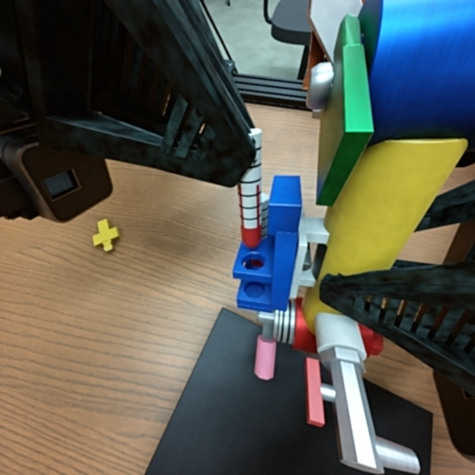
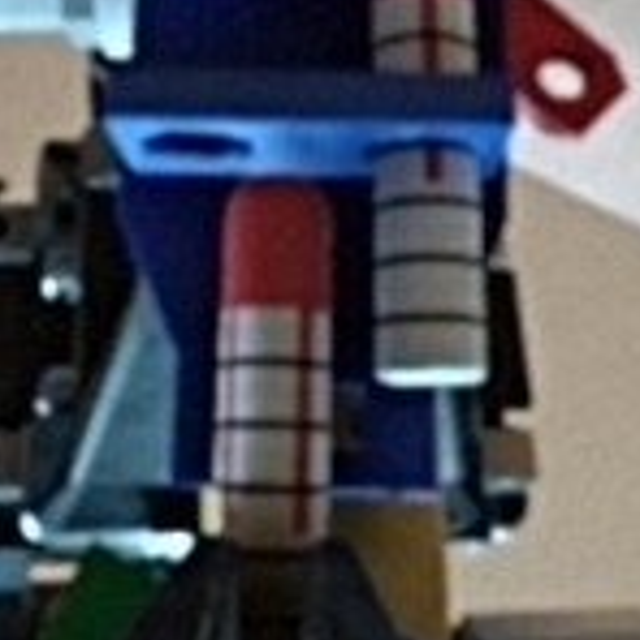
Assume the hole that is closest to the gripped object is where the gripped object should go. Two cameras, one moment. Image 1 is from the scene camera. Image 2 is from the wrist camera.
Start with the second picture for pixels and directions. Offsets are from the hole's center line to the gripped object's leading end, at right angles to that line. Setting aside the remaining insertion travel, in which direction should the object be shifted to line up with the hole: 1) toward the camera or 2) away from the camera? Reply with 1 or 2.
2
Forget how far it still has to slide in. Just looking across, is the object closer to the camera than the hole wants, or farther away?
closer
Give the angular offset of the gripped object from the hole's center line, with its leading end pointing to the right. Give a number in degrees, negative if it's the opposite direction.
0
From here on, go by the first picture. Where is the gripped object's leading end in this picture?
(251,243)
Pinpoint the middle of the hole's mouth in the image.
(253,260)
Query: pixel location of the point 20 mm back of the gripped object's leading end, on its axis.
(249,205)
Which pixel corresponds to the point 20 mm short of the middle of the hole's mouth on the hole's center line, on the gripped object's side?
(252,223)
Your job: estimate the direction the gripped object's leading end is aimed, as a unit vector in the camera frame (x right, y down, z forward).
[0.08, 0.77, 0.63]
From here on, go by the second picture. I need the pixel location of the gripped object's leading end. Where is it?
(280,180)
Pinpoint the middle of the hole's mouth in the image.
(199,146)
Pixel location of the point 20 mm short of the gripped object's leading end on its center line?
(273,410)
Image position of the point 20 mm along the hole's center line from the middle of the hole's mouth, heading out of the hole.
(191,367)
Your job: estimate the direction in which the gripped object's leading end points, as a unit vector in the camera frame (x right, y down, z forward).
[0.03, -0.97, 0.26]
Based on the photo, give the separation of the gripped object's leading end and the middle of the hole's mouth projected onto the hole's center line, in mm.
3.6
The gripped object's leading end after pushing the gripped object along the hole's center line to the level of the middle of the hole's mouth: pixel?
(280,141)
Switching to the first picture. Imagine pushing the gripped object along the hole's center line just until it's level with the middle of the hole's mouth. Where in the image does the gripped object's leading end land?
(251,248)
